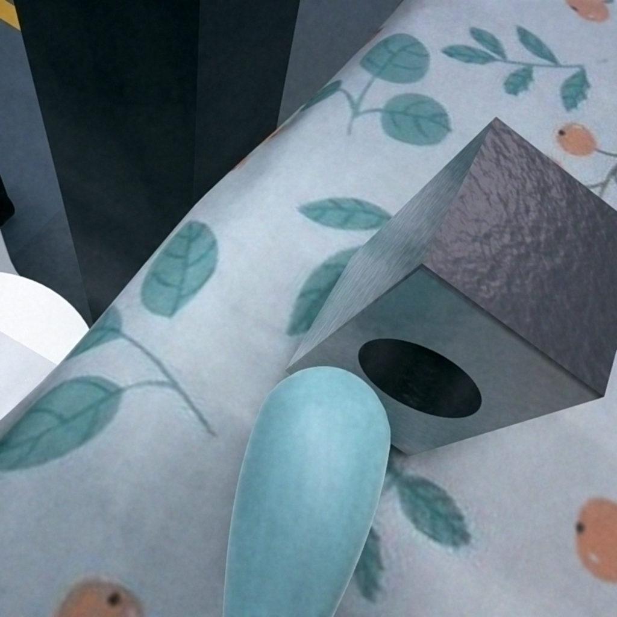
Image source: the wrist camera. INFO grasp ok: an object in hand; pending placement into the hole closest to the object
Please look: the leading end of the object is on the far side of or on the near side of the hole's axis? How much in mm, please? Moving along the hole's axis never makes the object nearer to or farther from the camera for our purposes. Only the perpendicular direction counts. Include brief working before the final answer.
Leading end at (339, 372), hole at (417, 380)
Gap along the axis ≈ 9.4 mm
Pushed straight in, it lands at (355, 343)
Its miss has a component of 4.9 px to the near side
Scale that way ≈ 1.94 px/mm
Offset = 4.9 / 1.94 = 2.5 mm
Final answer: Near side, 2.5 mm

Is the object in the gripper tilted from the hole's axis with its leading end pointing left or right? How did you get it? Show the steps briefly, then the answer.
Leading end at (339, 372)
50 mm back along its center line: (281, 585)
If it were straight, that would be at (237, 564)
The difference has a component of 48.1 px right
At about 4.85 px/mm, that's 48.1 / 4.85 = 9.9 mm
Its back end leans asin(9.9 / 50) = 11° that way, so its leading end points left
Final answer: Left

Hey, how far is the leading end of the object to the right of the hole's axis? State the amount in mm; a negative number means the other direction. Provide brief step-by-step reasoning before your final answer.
Leading end at (339, 372), hole at (417, 380)
Gap along the axis ≈ 9.4 mm
Pushed straight in, it lands at (355, 343)
Its miss has a component of 72.3 px left
Scale that way ≈ 4.0 px/mm
Offset = 72.3 / 4.0 = 18.1 mm
Final answer: -18.1

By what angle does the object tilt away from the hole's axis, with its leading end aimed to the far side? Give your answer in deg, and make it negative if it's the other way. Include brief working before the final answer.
If it were straight, the object would be seen about 64° from end-on
It's seen about 67° from end-on
Its back end leans 67 - 64 = 3° to the far side, so its leading end points to the near side
Final answer: -3

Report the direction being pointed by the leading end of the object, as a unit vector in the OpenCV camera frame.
[0.27, -0.84, 0.47]

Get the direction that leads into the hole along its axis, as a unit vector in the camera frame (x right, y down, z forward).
[0.45, -0.74, 0.50]

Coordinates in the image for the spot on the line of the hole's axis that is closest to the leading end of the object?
(404, 410)
